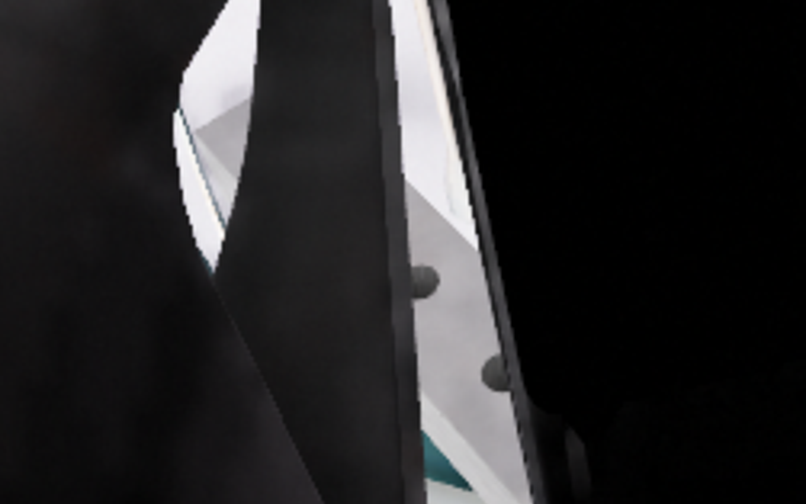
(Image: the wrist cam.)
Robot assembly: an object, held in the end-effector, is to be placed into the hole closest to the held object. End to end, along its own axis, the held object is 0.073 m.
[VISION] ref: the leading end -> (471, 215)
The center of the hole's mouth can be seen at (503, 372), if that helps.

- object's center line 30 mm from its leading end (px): (434, 50)
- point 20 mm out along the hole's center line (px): (486, 289)
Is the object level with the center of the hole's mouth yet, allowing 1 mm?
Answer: no
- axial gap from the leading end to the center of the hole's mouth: 31 mm
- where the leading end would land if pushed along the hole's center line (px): (500, 356)
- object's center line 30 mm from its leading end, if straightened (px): (431, 22)
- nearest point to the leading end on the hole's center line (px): (475, 233)
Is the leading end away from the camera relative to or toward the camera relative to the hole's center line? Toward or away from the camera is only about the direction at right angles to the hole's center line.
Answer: away
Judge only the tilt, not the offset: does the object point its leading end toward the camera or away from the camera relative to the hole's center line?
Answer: away
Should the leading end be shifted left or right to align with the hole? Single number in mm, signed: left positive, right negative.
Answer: 0
